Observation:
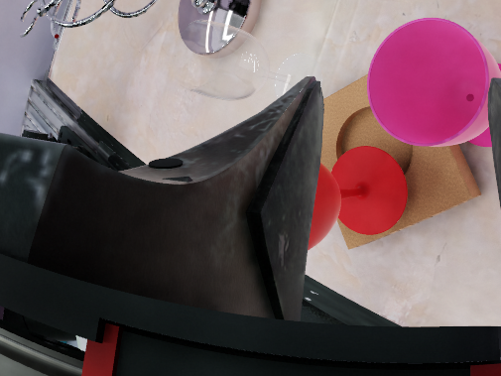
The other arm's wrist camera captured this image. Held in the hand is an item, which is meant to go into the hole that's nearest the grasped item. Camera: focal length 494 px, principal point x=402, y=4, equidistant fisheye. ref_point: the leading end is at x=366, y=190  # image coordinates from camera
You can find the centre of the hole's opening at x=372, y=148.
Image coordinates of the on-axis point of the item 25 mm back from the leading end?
x=351, y=192

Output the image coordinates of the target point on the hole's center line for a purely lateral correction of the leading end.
x=356, y=147

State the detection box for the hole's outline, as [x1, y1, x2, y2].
[336, 106, 412, 191]

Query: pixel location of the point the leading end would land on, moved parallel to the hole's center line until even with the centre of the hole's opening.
x=383, y=188

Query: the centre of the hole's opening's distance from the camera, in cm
47.3 cm

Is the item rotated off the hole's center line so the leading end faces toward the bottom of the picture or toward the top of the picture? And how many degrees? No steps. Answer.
up, 1°

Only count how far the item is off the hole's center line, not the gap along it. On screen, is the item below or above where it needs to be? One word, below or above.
below

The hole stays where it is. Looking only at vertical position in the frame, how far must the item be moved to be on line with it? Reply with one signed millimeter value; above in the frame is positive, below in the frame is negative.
+38.6 mm

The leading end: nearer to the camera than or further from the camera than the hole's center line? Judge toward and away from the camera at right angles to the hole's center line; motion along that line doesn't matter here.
nearer
